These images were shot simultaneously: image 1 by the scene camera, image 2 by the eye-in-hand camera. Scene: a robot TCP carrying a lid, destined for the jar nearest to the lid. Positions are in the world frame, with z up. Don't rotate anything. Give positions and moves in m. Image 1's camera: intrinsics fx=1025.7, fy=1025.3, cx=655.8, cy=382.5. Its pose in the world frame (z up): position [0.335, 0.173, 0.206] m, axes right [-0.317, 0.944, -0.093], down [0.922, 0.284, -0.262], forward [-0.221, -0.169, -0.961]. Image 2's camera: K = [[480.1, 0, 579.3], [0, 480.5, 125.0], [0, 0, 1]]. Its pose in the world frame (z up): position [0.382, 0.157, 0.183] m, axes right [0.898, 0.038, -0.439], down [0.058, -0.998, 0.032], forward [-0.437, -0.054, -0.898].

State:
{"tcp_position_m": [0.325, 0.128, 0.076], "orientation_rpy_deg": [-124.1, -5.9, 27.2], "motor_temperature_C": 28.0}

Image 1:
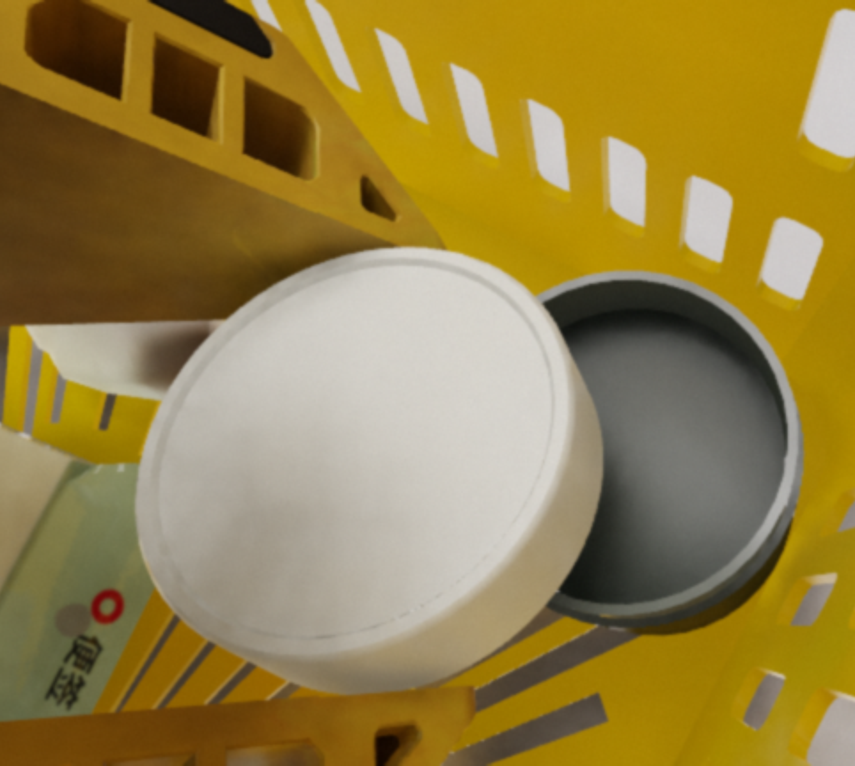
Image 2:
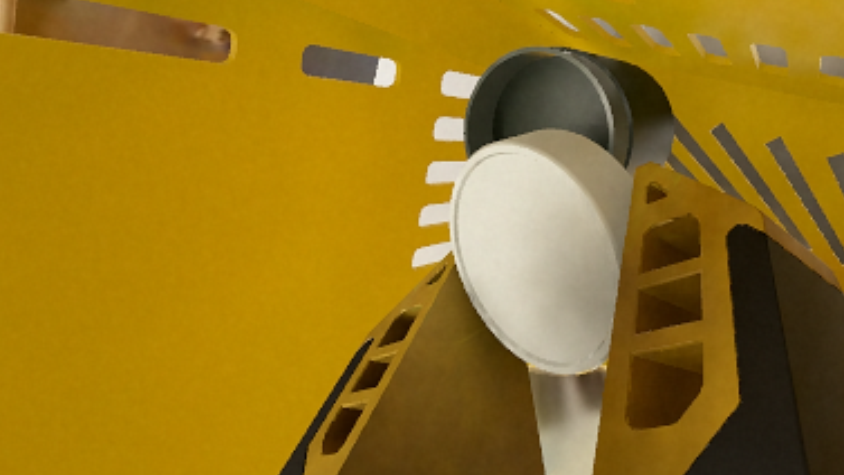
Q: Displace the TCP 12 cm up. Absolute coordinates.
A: [0.325, 0.128, 0.196]

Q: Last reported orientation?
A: [-124.1, -5.9, 27.2]
